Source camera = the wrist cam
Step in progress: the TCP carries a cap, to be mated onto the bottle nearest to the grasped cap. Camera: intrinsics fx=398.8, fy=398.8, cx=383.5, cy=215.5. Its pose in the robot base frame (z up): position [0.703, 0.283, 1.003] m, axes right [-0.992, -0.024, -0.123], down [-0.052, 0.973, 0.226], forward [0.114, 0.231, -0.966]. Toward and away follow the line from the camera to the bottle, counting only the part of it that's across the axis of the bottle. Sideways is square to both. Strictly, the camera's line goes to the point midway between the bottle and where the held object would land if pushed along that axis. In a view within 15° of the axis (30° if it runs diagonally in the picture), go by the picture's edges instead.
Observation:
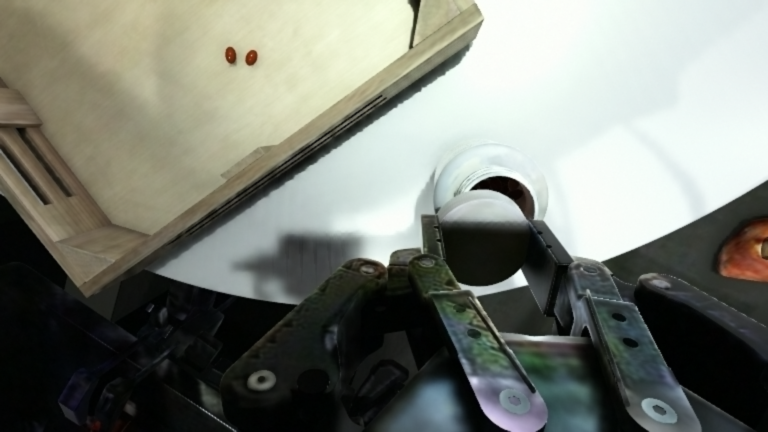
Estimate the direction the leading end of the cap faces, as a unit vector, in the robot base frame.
[0.08, -0.18, -0.98]
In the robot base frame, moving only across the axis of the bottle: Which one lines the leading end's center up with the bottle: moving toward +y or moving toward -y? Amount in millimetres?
-y, 8.6 mm
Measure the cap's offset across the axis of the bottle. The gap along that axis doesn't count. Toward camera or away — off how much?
2.9 mm away from the camera.
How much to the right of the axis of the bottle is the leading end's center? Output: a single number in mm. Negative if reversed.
-11.9
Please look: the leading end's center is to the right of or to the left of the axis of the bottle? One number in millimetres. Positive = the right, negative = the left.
-11.9
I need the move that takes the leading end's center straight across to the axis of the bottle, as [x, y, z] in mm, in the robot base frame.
[-8.7, -8.6, 0.0]
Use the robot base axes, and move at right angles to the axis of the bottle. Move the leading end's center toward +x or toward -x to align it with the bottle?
-x
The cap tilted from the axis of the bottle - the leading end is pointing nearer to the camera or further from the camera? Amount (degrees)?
Nearer, 11°
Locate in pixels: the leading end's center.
[477, 233]
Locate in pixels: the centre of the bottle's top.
[497, 211]
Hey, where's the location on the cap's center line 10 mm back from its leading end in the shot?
[482, 244]
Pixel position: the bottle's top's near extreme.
[479, 176]
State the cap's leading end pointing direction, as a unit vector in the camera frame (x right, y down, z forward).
[0.04, -0.40, 0.92]
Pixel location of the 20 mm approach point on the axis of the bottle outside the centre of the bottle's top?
[505, 222]
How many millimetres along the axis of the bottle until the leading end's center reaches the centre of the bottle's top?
7.1 mm
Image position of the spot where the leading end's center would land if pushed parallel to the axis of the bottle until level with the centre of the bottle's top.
[476, 229]
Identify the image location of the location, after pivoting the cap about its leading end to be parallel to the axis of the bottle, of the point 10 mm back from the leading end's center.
[480, 240]
